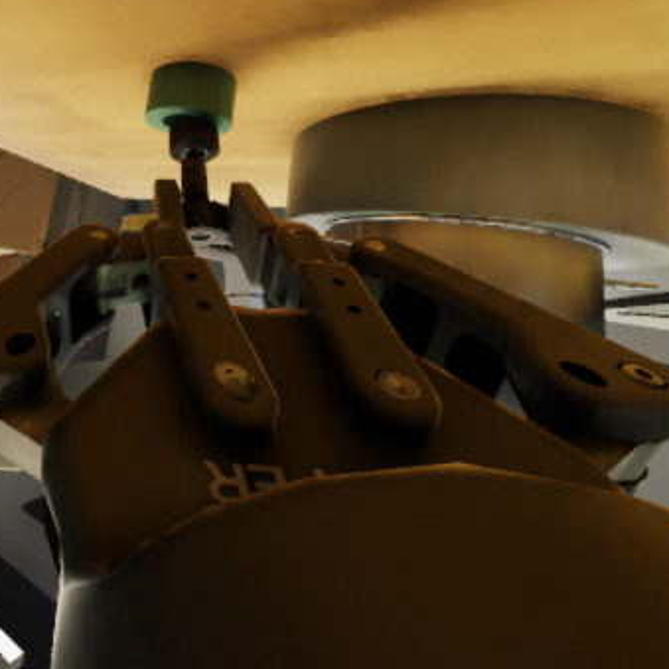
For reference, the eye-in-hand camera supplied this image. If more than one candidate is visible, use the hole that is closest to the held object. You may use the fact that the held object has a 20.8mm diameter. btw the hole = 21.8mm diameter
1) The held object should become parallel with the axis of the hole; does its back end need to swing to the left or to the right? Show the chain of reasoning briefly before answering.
Leading end at (192,130)
30 mm back along its center line: (197,193)
If it were straight, that would be at (183,198)
The difference has a component of 12.8 px to the right
At about 2.51 px/mm, that's 12.8 / 2.51 = 5.1 mm
Its back end leans asin(5.1 / 30) = 10° that way, so its leading end points to the left
Answer: left
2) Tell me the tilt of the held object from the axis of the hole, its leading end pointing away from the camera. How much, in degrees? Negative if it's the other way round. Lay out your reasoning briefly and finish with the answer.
If it were straight, the held object would be seen about 71° from end-on
It's seen about 55° from end-on
Its back end leans 71 - 55 = 16° nearer to the camera, so its leading end points further from the camera
Answer: 16
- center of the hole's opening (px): (186,123)
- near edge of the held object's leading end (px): (193,116)
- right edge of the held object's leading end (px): (217,130)
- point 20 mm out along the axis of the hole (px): (180,167)
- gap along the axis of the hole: 3.6 mm
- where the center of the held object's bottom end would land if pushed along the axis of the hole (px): (194,123)
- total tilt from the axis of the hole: 19°
